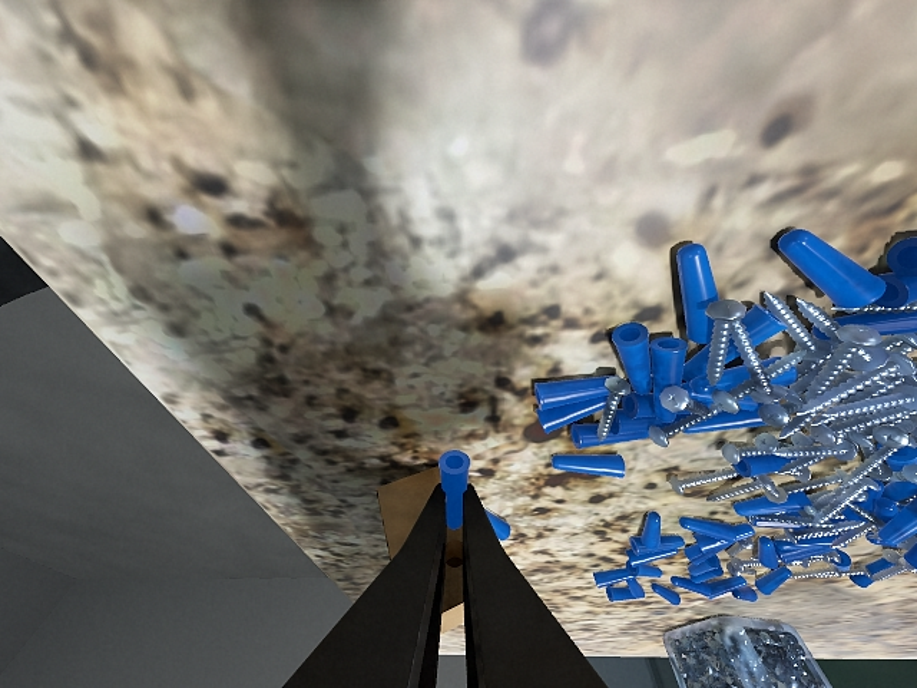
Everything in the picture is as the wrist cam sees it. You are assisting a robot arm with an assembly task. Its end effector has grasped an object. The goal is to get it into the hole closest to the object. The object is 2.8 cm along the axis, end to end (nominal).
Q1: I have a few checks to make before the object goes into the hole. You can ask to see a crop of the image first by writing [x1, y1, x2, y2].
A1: [380, 440, 530, 590]
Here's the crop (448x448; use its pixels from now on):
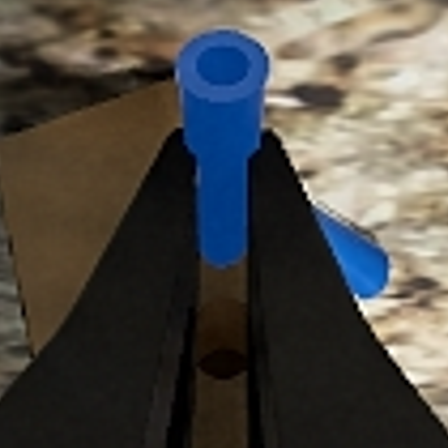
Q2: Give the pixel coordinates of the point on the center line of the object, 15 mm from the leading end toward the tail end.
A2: [222, 156]
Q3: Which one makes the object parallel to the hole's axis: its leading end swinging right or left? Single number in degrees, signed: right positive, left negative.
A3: 0
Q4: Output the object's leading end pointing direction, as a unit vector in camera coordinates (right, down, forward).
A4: [-0.01, 0.90, 0.43]
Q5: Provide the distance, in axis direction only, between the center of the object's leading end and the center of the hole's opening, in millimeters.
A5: 17
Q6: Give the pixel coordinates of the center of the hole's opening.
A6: [224, 337]
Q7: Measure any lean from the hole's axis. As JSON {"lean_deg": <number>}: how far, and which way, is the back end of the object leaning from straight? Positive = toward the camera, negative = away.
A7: {"lean_deg": -12}
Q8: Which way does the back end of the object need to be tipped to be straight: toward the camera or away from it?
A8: The back end needs to be tipped toward the camera.
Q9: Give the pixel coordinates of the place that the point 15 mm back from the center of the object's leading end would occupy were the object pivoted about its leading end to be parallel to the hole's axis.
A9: [222, 185]
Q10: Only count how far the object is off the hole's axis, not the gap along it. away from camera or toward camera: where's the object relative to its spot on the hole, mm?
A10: away from camera, 3 mm
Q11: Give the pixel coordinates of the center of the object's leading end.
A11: [222, 249]
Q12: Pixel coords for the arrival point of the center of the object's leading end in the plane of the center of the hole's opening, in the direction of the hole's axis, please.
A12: [222, 309]
